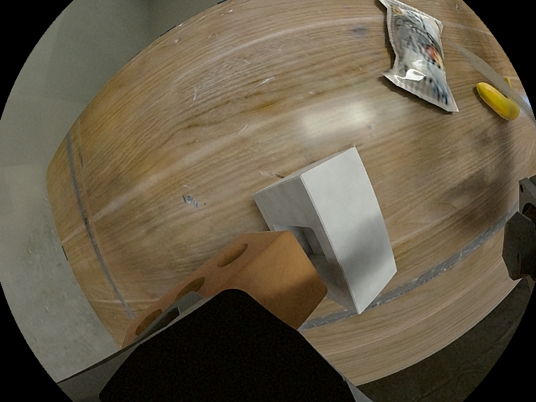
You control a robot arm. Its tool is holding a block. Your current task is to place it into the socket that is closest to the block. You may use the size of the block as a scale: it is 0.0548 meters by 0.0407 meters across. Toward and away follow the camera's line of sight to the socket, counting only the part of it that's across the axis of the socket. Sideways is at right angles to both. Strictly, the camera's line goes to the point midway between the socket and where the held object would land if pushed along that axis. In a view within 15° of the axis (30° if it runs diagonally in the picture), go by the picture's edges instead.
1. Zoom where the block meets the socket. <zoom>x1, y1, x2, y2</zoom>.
<zoom>200, 110, 410, 320</zoom>
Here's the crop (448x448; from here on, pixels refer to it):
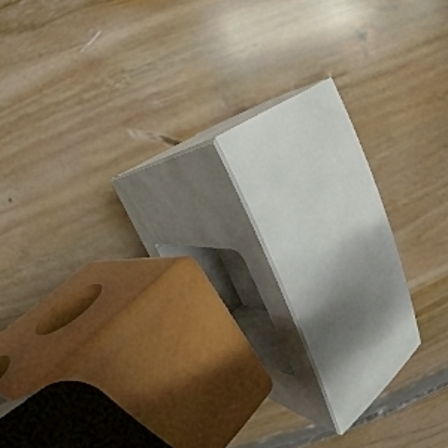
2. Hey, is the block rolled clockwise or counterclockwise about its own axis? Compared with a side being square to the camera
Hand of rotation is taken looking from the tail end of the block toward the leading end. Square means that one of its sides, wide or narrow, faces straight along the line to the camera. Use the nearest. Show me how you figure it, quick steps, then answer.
Across its leading end, its midline runs from (134, 255) to (210, 363)
Square to the camera, that would run from (123, 263) to (227, 363)
So it's rolled about 27° clockwise
Final answer: Clockwise
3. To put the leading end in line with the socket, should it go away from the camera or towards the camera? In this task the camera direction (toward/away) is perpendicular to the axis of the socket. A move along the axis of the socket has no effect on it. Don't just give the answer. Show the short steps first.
Leading end at (174, 313), socket at (216, 303)
Gap along the axis ≈ 16.8 mm
Pushed straight in, it lands at (222, 281)
Its miss has a component of 17.3 px towards the camera
Scale that way ≈ 1.23 px/mm
Offset = 17.3 / 1.23 = 14.1 mm
Final answer: Away
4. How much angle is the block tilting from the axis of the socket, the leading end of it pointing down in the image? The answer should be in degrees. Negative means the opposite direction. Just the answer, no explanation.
-11
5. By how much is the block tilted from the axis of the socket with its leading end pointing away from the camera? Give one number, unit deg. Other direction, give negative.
7
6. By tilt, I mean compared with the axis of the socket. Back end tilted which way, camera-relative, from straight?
Toward the camera.
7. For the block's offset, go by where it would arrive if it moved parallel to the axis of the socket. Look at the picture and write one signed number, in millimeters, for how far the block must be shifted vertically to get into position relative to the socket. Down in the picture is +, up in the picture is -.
+4.4 mm
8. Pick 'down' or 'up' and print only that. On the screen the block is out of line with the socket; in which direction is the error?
up
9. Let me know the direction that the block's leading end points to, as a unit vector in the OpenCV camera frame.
[0.68, -0.53, 0.50]
